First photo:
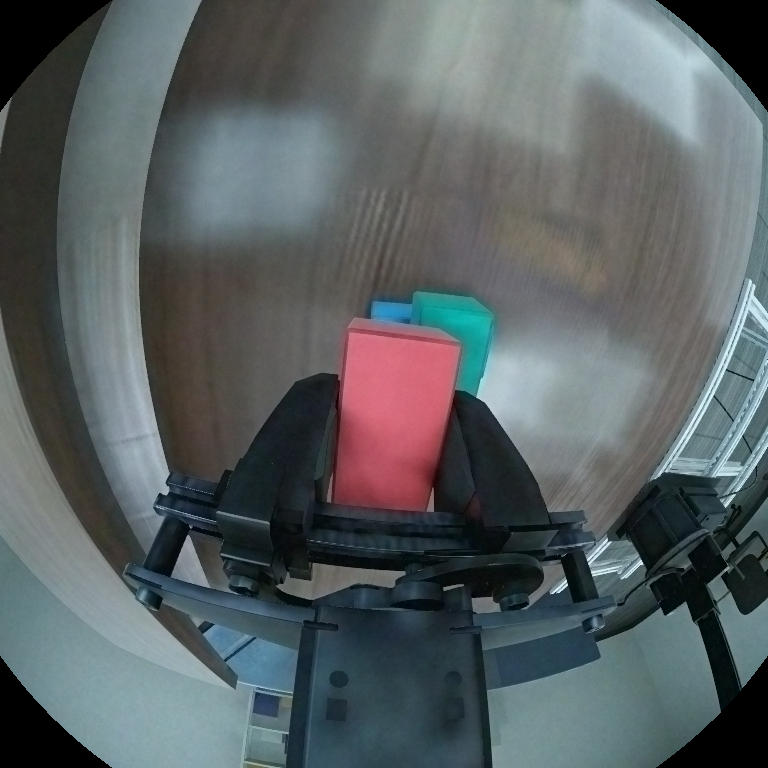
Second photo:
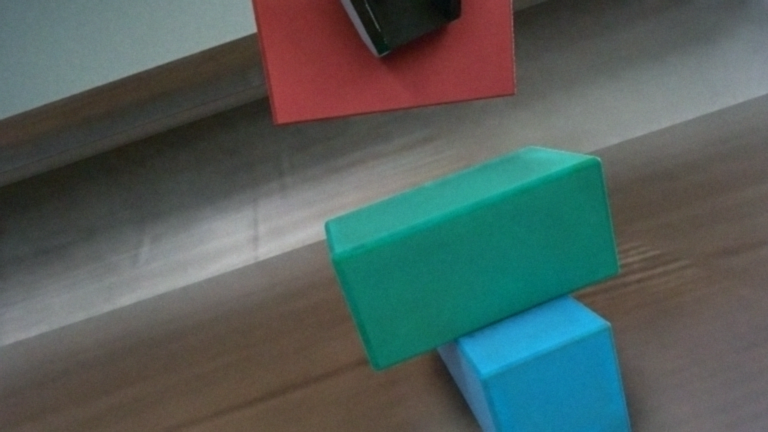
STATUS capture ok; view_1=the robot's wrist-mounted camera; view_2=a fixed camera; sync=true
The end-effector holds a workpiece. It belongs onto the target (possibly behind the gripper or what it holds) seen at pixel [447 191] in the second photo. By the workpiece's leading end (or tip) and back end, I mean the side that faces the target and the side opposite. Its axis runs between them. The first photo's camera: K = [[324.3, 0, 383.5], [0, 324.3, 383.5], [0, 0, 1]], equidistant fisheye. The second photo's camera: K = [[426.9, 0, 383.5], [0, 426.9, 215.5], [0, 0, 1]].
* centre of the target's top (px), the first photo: x=447, y=381
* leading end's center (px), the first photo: x=385, y=409
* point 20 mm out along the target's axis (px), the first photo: x=458, y=408
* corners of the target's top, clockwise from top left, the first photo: x=421, y=305, x=496, y=314, x=466, y=442, x=403, y=439
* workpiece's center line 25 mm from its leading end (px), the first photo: x=388, y=442
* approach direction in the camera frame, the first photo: [-0.03, -0.47, 0.88]
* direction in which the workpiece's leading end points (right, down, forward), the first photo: [-0.03, -0.29, 0.96]
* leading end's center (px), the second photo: x=390, y=110
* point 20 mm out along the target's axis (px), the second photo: x=423, y=108
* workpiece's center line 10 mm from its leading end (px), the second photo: x=386, y=72
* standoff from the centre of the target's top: 20.2 mm
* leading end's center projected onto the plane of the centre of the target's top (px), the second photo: x=411, y=177
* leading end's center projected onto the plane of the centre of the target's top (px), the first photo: x=383, y=382

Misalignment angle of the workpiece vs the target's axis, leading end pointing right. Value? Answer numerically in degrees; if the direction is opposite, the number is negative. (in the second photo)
-11

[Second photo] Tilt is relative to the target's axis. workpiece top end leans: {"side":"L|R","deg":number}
{"side":"R","deg":11}

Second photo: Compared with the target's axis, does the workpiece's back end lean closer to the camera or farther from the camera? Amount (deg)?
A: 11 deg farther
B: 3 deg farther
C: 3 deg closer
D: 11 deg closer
B

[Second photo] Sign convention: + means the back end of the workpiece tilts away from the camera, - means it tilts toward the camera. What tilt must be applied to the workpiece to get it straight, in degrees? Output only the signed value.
-3

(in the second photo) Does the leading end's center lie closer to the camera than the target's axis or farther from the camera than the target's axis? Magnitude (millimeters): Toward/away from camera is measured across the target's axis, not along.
farther, 24.8 mm

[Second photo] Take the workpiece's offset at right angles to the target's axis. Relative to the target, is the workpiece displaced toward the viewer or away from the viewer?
Away from the viewer

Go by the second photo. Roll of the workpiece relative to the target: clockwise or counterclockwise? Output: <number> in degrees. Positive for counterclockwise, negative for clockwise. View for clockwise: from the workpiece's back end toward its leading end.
-3

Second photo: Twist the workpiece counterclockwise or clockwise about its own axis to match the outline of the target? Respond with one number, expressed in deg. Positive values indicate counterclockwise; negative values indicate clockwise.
3

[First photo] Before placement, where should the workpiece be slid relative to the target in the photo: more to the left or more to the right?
It should be slid more to the right.
